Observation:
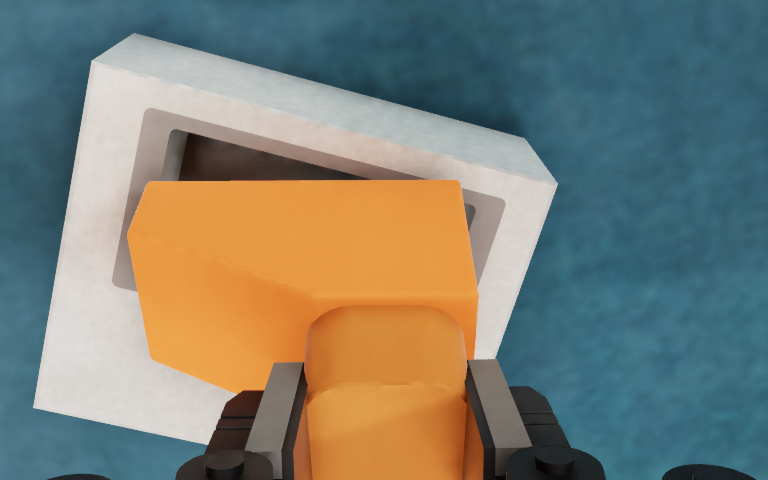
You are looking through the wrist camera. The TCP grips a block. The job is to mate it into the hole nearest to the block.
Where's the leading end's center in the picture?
(307, 245)
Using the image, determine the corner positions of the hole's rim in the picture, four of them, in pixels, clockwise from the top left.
(170, 127), (477, 206), (430, 347), (140, 279)
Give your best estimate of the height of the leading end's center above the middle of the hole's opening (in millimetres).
5.2 mm
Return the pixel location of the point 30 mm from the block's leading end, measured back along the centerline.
(298, 337)
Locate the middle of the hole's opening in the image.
(307, 243)
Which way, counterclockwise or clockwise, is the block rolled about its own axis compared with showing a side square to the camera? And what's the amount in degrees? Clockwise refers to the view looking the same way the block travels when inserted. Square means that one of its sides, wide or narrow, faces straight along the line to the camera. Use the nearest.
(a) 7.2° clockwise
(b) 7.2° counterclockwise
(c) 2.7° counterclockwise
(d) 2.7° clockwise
b
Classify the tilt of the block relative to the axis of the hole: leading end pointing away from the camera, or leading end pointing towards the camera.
towards
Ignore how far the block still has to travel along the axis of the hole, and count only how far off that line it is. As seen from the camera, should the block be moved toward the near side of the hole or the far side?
far
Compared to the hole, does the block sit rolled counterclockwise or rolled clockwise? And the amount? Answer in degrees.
counterclockwise, 15.9°
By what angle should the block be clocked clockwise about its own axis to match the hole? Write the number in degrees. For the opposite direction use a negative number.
15.9
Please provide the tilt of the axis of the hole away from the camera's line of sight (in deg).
21.1°
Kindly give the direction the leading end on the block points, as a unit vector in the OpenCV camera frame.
[-0.01, -0.56, 0.83]
